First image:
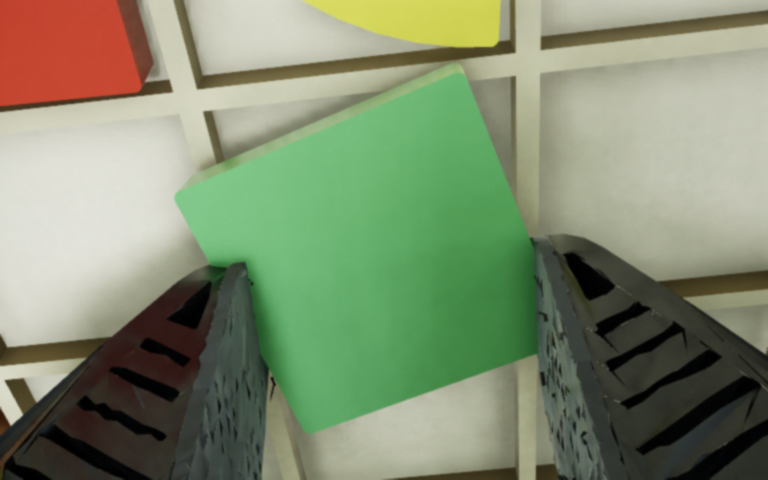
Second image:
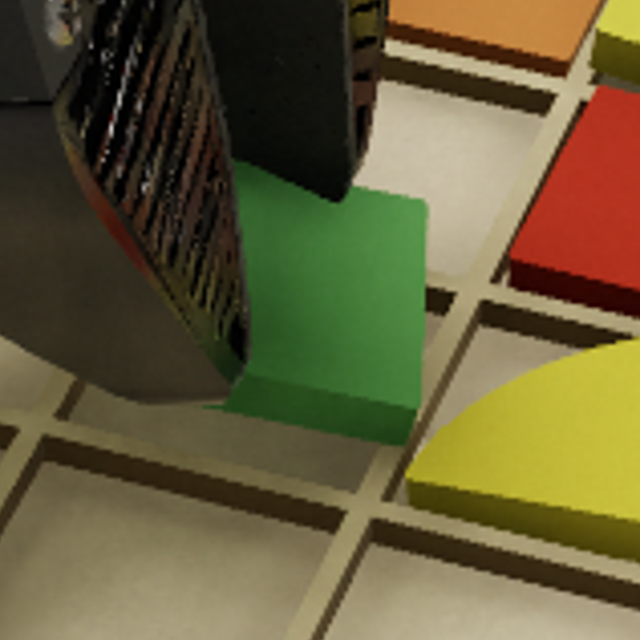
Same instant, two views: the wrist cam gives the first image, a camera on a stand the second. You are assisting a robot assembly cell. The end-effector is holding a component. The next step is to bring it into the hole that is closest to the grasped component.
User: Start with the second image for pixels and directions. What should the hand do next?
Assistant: Swing the component's tail end 13° to the left and 3° further from the camera, pivoting on its leading end. Twist it 17° clockwise, as seen from its tail end. Then slide it straight in.

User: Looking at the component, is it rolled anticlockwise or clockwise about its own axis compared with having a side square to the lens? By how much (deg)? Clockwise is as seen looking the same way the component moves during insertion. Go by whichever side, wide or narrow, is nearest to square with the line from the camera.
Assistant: Anticlockwise, 10°

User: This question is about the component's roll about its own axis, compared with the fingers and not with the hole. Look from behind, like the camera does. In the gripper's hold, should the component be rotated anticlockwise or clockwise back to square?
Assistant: It should be rotated clockwise by 18 degrees.

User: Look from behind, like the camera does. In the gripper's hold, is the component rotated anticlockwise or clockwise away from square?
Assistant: It's rotated anticlockwise by 18 degrees.
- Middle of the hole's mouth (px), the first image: (375, 222)
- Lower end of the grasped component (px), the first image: (378, 249)
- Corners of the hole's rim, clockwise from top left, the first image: (200, 109), (517, 74), (519, 315), (262, 340)
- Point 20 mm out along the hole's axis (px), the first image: (379, 364)
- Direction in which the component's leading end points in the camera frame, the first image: [0.02, -0.37, 0.93]
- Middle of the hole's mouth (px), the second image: (257, 354)
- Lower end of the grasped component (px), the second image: (263, 311)
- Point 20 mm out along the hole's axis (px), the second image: (260, 177)
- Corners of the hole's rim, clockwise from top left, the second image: (163, 221), (460, 292), (357, 495), (49, 418)
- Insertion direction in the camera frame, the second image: [0.00, 0.76, 0.65]
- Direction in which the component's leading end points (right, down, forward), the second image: [-0.23, 0.70, 0.67]
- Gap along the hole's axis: 5.4 mm
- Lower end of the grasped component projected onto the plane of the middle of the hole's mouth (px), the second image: (262, 358)
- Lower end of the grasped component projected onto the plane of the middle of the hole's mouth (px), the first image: (377, 217)

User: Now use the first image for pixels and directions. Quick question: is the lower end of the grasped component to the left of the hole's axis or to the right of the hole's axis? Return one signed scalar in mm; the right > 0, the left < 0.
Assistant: 0.2

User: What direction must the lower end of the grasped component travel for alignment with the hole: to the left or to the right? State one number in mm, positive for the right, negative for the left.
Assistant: -0.2

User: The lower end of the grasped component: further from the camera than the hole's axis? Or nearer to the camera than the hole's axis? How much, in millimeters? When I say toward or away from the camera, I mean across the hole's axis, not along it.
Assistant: Nearer, 0.6 mm

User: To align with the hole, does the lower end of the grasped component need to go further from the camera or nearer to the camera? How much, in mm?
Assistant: Further, 0.6 mm
